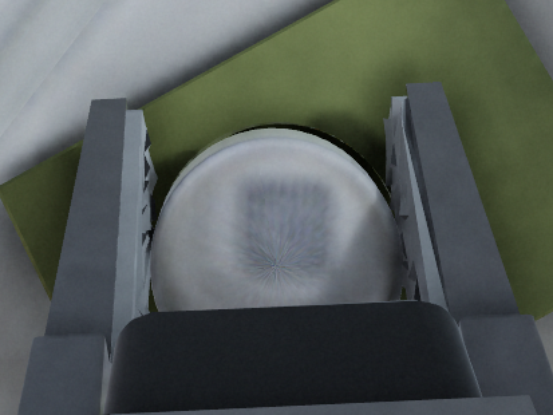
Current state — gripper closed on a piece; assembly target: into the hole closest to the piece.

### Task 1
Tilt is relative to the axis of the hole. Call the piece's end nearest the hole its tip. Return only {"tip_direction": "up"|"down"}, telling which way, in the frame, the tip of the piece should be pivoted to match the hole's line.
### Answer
{"tip_direction": "down"}
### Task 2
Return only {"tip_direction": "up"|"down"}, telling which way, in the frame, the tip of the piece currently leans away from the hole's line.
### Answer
{"tip_direction": "up"}
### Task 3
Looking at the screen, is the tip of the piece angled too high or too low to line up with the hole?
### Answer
Too high
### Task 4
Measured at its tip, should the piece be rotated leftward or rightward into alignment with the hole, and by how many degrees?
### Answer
Rightward, 4°
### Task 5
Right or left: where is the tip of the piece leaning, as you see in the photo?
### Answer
left
